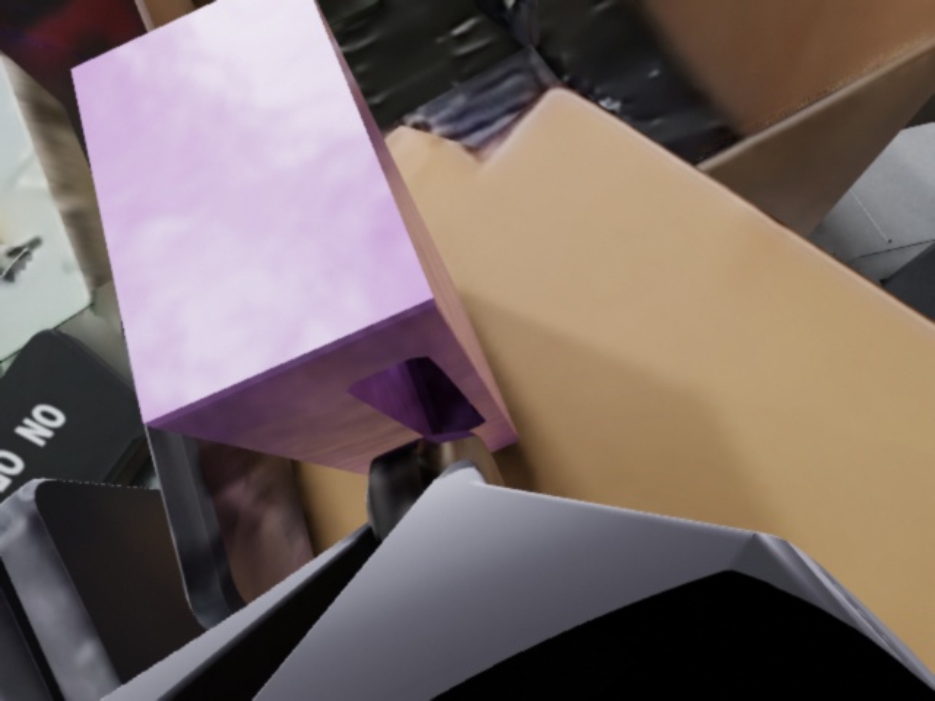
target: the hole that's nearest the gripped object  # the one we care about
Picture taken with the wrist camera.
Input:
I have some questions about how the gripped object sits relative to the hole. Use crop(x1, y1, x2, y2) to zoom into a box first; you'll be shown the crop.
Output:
crop(240, 240, 560, 560)
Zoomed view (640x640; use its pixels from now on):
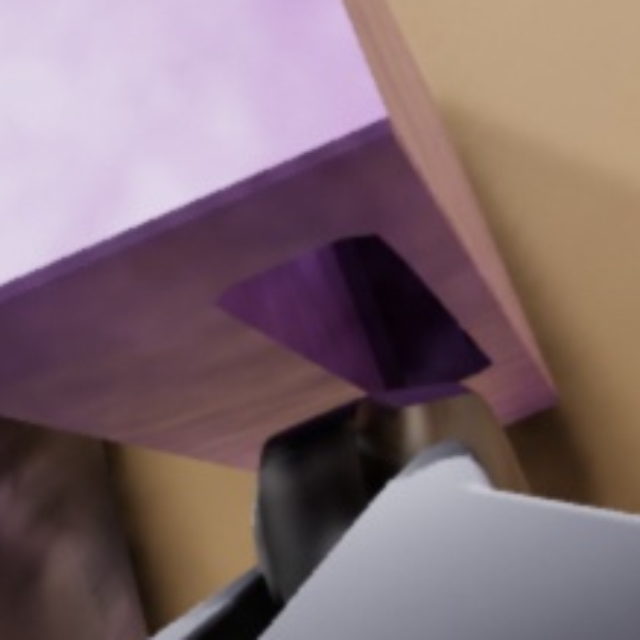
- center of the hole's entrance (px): (387, 341)
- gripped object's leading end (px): (379, 401)
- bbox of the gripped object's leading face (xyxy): [253, 375, 462, 440]
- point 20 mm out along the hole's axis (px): (464, 546)
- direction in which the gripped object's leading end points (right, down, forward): [-0.39, -0.91, 0.16]
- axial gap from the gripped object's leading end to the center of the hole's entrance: 0.005 m
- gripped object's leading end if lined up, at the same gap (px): (404, 388)
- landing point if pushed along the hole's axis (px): (362, 355)
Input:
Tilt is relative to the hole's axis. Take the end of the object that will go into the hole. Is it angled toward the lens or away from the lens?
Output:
Toward the lens
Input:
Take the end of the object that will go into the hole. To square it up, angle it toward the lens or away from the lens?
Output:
Away from the lens
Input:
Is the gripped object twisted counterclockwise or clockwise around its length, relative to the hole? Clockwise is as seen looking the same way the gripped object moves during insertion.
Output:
counterclockwise
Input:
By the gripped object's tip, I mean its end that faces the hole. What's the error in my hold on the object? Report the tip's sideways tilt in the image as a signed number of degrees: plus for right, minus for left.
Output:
-2°
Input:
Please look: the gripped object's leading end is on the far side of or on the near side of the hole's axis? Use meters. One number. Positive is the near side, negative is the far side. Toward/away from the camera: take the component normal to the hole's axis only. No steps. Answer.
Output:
-0.002
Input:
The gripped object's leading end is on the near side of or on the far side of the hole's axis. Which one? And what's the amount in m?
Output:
0.002 m to the far side
